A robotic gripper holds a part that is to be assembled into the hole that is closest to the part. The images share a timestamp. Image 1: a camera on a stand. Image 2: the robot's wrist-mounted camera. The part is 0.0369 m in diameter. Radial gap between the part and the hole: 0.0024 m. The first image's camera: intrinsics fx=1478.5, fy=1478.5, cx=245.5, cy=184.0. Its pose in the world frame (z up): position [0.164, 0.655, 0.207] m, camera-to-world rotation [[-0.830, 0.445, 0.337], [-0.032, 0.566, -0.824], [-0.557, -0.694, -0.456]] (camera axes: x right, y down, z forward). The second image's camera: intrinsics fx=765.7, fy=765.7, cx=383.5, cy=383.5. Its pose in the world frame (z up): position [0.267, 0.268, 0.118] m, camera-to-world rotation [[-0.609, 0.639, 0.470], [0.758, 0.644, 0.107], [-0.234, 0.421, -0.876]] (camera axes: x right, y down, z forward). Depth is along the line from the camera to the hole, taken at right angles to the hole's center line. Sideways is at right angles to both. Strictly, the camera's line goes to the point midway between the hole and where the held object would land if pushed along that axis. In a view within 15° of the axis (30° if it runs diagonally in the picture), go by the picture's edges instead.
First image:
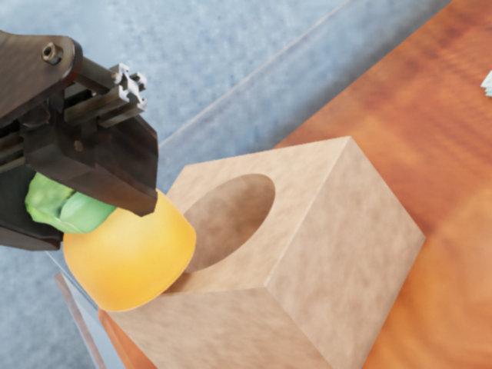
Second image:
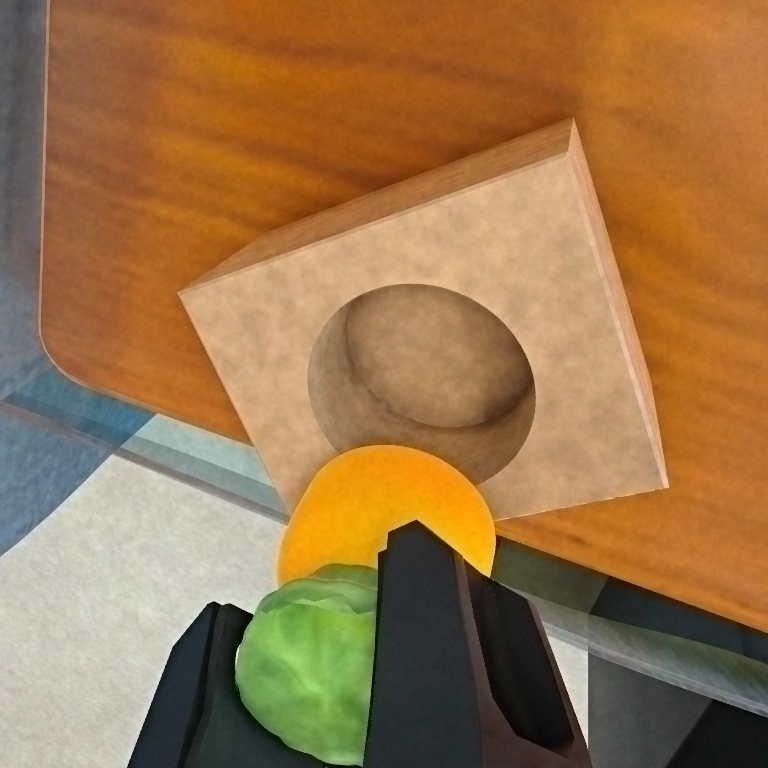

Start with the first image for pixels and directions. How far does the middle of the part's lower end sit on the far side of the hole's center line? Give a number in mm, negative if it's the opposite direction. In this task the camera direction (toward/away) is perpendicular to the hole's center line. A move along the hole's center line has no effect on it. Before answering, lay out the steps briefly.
The first image: leading end at (148, 269), hole at (218, 222)
The second image: leading end at (398, 527), hole at (417, 395)
Let g be the gap along the axis, d the offset away from the first image's camera, and s the offset to the right in the first image
s ≈ -25.6 mm
In the first image it looks 2.5 mm out along the axis: 0.89 g + 0.46 d + 0.01 s = 2.5
In the second image it looks 6.9 mm across the axis (right is positive): -0.99 d - 0.14 s = 6.9
Solving: g = 4.8 mm, d = -3.3 mm
Final answer: -3.3
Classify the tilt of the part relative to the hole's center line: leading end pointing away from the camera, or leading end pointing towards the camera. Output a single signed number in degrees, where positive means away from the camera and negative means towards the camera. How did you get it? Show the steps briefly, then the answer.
Leading end at (148, 269)
20 mm back along its center line: (109, 223)
If it were straight, that would be at (108, 224)
The difference has a component of 0.1 px away from the camera
At about 1.43 px/mm, that's 0.1 / 1.43 = 0.1 mm
Its tail end leans asin(0.1 / 20) = 0° that way
Final answer: 0
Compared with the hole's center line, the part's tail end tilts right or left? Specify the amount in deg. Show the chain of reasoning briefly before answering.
Leading end at (148, 269)
20 mm back along its center line: (109, 223)
If it were straight, that would be at (108, 224)
The difference has a component of 1.7 px right
At about 3.4 px/mm, that's 1.7 / 3.4 = 0.5 mm
Its tail end leans asin(0.5 / 20) = 1° that way, so its leading end points left
Final answer: right, 1°
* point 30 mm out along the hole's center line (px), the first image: (161, 153)
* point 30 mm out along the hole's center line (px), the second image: (377, 484)
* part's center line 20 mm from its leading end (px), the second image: (372, 595)
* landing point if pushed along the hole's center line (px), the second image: (404, 512)
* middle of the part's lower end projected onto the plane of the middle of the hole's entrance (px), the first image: (158, 280)
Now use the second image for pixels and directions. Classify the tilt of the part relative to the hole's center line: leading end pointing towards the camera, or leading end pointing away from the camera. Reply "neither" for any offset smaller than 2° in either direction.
neither
